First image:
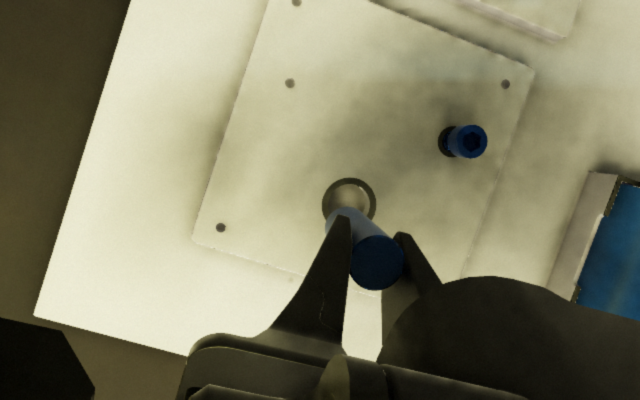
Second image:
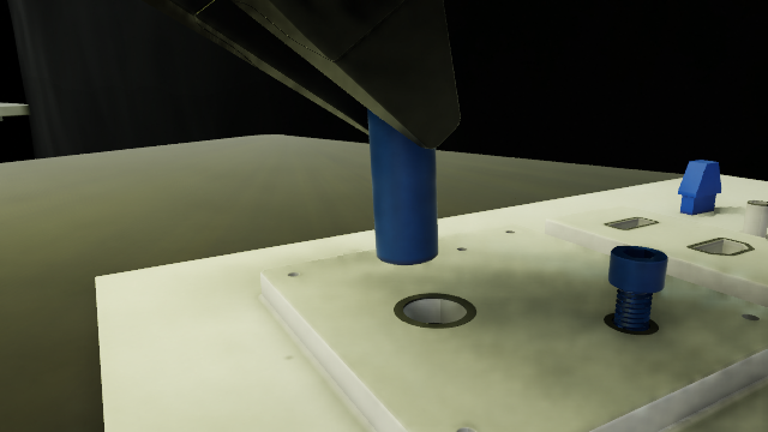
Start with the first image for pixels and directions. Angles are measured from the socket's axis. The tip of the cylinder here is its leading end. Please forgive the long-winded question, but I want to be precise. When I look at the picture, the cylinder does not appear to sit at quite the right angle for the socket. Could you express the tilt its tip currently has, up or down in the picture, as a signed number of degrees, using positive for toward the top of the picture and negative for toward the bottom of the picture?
+2°

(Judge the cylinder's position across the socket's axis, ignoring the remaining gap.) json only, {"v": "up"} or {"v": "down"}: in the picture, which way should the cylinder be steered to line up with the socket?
{"v": "up"}

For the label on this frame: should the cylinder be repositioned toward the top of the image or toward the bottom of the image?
Top

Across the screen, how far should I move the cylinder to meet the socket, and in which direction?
4 mm to the right

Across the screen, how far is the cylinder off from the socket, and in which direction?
4 mm to the left

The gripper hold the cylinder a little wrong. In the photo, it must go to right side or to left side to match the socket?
Right side
